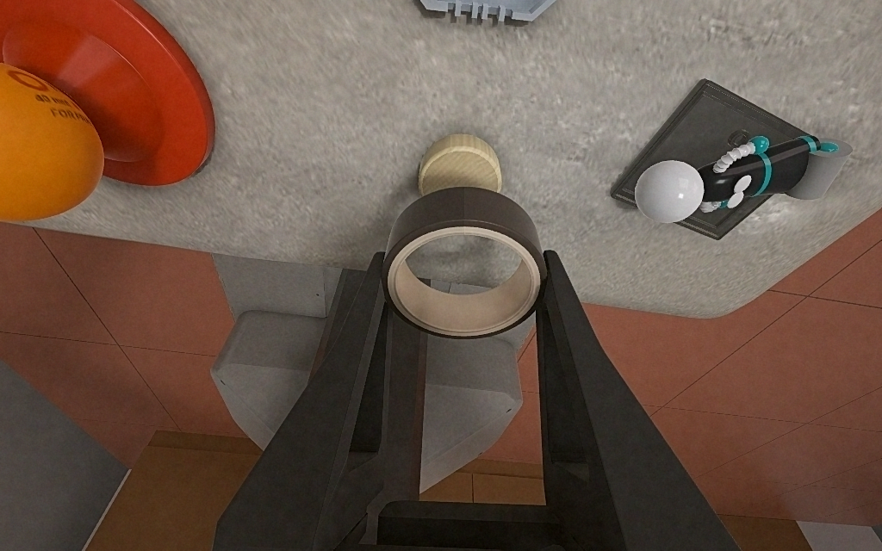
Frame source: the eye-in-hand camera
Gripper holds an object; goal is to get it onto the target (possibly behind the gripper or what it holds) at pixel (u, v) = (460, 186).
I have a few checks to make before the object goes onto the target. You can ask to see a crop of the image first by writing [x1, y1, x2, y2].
[360, 100, 590, 330]
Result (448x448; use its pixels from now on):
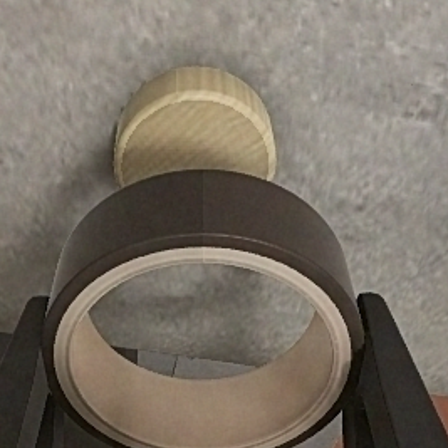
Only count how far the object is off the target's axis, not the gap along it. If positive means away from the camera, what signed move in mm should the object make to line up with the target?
-4.5 mm
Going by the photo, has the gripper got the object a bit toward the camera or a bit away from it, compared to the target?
A bit away from the camera, 4.5 mm.
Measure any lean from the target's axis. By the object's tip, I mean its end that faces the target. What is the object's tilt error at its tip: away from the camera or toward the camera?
The tip is off by 2° away from the camera.
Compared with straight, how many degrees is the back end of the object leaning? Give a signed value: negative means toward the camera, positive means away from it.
-2°
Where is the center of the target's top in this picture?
(194, 169)
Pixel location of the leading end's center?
(200, 297)
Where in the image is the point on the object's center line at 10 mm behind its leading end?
(200, 337)
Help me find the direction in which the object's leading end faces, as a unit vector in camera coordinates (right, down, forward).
[0.04, -0.68, 0.73]
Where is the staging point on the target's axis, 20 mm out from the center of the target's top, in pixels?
(196, 228)
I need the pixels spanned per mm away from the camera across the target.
4.5
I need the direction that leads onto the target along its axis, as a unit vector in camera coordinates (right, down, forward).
[0.02, -0.70, 0.72]
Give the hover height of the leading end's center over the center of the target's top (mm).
33.6 mm
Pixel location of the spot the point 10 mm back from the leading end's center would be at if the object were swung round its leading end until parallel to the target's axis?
(202, 338)
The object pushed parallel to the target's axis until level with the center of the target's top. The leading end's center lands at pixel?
(196, 189)
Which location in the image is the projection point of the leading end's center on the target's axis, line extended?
(198, 277)
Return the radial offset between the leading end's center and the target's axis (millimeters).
4.5 mm
